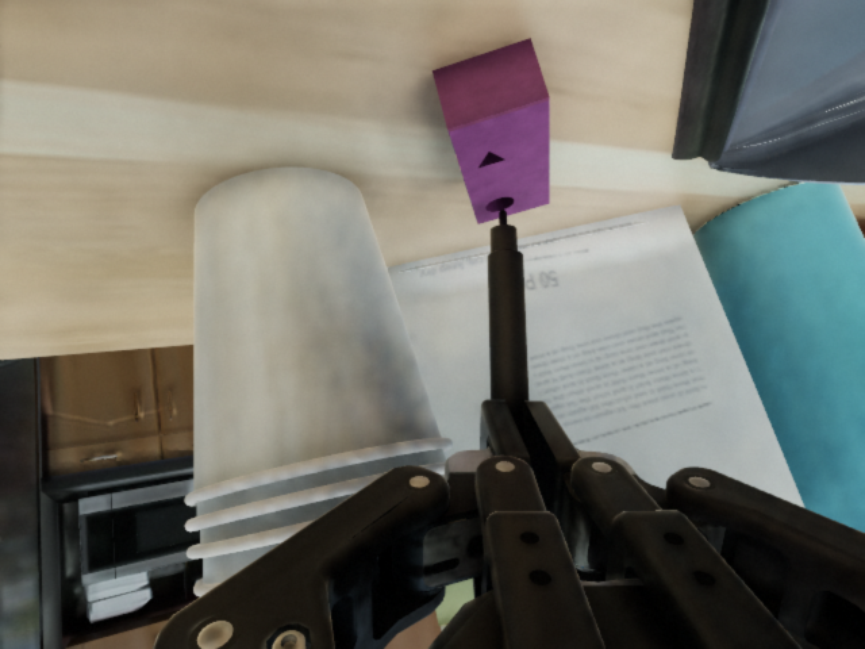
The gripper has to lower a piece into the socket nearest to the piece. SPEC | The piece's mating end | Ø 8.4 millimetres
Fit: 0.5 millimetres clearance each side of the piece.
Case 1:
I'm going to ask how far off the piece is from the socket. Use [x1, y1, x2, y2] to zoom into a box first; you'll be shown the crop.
[410, 150, 550, 290]
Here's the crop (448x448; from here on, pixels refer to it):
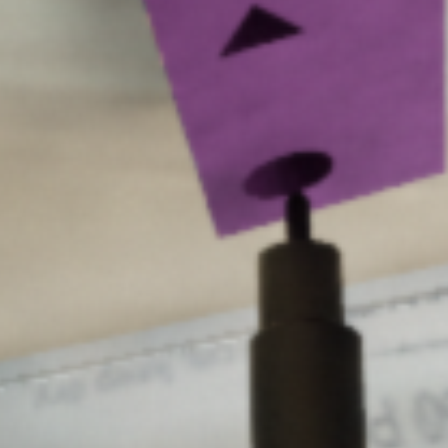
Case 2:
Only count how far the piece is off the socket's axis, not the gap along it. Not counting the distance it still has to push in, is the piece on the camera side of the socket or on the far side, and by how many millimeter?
On the camera side, 2 mm.
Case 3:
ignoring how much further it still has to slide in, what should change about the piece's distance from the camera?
make it farther
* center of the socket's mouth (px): [288, 175]
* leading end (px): [297, 192]
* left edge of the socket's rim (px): [242, 189]
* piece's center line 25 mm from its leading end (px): [305, 431]
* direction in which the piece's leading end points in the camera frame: [0.00, -0.97, 0.25]
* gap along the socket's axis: 3 mm
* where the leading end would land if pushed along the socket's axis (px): [289, 166]
